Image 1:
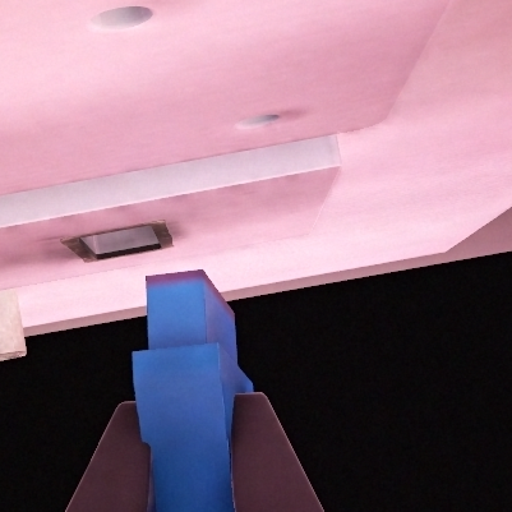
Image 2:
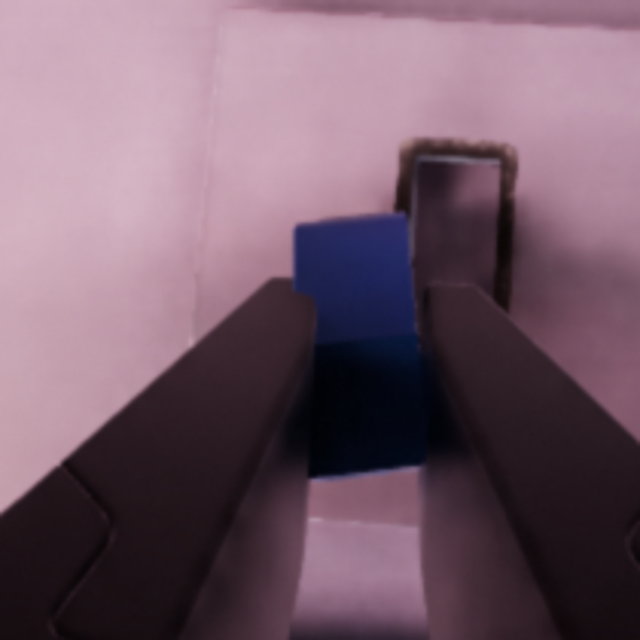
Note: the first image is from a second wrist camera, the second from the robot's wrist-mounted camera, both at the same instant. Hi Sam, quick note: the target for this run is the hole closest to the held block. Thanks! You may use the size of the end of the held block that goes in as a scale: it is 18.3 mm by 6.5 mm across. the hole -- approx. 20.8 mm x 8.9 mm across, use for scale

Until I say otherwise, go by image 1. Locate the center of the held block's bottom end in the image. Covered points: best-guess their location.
(192, 295)
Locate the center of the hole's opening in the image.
(122, 243)
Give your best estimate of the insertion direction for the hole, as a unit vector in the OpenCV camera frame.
[-0.17, -0.97, 0.14]
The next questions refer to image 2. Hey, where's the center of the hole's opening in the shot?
(451, 261)
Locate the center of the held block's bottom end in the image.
(362, 313)
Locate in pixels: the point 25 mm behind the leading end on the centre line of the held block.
(362, 399)
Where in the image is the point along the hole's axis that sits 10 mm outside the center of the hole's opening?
(446, 260)
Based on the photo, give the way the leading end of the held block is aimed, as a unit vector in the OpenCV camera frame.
[-0.07, -0.02, 1.00]
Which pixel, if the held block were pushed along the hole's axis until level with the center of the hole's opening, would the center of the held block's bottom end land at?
(371, 311)
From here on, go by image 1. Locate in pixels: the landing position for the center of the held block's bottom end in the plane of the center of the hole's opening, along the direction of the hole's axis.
(179, 226)
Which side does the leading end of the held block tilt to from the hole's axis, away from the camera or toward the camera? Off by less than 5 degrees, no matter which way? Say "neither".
Away
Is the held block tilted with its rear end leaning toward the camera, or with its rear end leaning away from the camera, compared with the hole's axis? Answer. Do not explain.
Toward
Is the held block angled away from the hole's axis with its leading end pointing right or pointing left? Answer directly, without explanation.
Right
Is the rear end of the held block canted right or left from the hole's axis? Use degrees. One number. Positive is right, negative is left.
-7
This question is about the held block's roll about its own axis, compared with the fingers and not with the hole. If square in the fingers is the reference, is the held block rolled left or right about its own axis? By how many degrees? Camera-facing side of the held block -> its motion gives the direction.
Left, 8 degrees
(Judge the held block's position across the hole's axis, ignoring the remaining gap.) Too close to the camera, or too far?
Too close.
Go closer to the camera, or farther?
Farther.
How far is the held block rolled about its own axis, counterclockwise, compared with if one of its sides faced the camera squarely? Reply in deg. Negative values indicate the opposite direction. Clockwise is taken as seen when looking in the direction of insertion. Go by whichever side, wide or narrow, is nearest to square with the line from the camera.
12
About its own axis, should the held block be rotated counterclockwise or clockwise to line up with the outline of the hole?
Clockwise
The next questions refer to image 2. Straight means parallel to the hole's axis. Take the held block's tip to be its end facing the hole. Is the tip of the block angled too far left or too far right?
Too far left
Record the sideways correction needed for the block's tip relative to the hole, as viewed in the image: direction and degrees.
Right, 6°
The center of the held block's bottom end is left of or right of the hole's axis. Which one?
Left
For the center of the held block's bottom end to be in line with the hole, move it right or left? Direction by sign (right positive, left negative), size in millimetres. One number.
7.8
